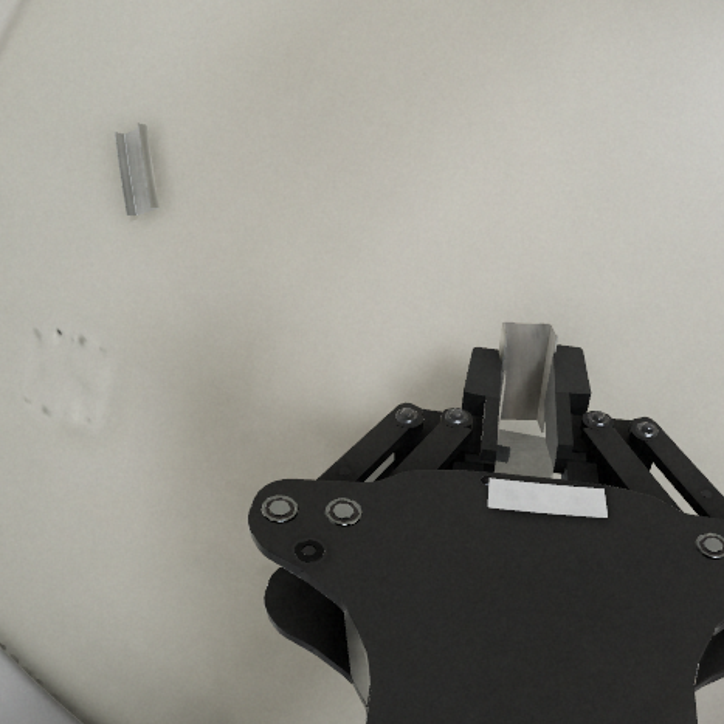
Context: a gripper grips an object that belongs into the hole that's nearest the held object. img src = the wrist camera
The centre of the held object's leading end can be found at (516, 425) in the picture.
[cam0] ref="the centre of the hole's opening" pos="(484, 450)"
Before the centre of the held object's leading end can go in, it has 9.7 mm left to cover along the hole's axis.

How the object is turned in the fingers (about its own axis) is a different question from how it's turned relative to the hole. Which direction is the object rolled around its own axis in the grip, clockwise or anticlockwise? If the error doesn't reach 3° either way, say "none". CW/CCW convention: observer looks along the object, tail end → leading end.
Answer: anticlockwise

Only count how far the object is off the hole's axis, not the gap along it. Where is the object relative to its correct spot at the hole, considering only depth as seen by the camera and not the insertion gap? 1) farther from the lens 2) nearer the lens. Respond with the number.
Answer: 2

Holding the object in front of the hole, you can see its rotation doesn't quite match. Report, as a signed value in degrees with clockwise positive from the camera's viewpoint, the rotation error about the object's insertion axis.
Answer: -19 degrees

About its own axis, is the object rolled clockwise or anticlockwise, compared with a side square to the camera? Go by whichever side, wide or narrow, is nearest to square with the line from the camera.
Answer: anticlockwise
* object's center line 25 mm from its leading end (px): (528, 338)
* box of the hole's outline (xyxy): [456, 437, 511, 463]
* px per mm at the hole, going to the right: 3.9
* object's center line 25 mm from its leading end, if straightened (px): (528, 338)
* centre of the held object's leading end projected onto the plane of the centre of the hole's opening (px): (512, 456)
